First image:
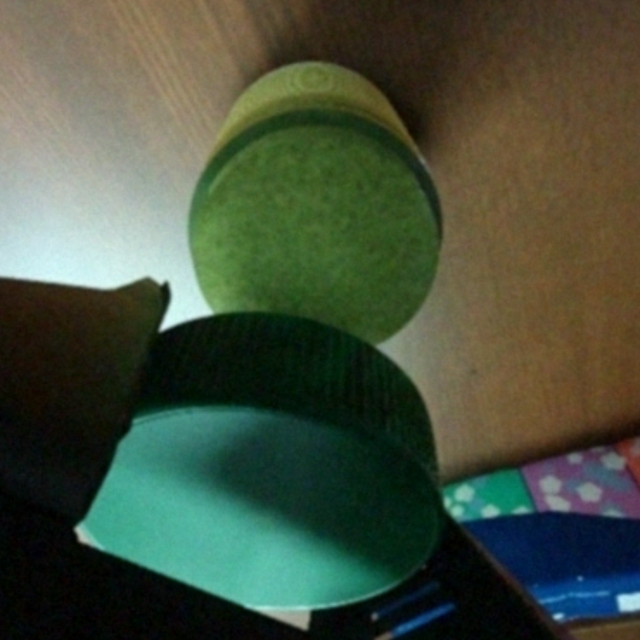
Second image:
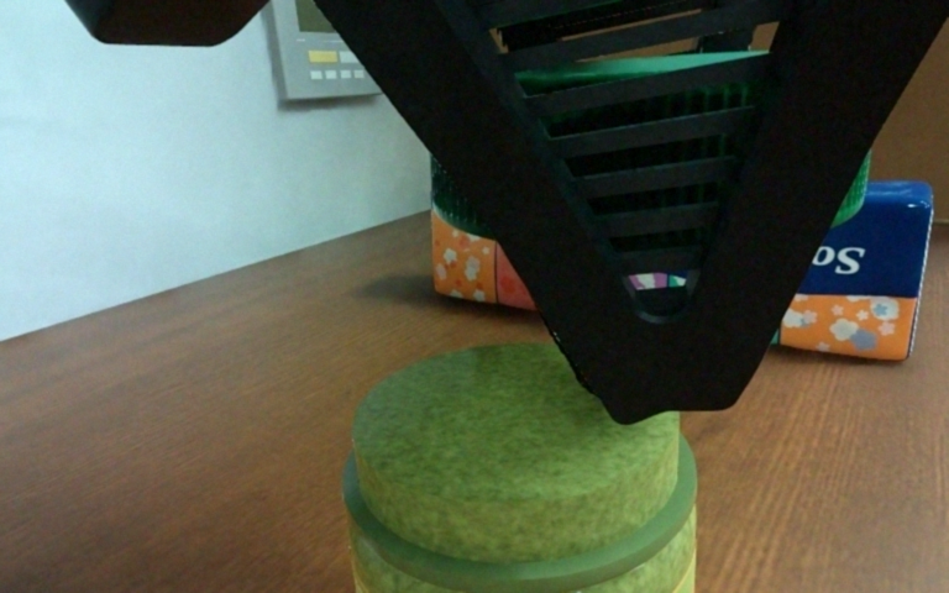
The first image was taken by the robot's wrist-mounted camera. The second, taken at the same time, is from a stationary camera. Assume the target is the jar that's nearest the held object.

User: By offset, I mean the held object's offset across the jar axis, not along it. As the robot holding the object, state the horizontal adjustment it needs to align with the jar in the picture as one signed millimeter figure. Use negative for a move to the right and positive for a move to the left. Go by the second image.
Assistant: +21.5 mm

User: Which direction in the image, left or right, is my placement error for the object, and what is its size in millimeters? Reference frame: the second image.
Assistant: Right, 21.5 mm

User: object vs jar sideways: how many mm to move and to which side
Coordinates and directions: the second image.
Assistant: 21.5 mm, left

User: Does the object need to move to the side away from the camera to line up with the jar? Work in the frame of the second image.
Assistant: No

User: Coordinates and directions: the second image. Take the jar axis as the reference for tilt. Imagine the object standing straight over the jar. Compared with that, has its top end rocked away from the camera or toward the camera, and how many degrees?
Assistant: Toward the camera, 3 degrees.
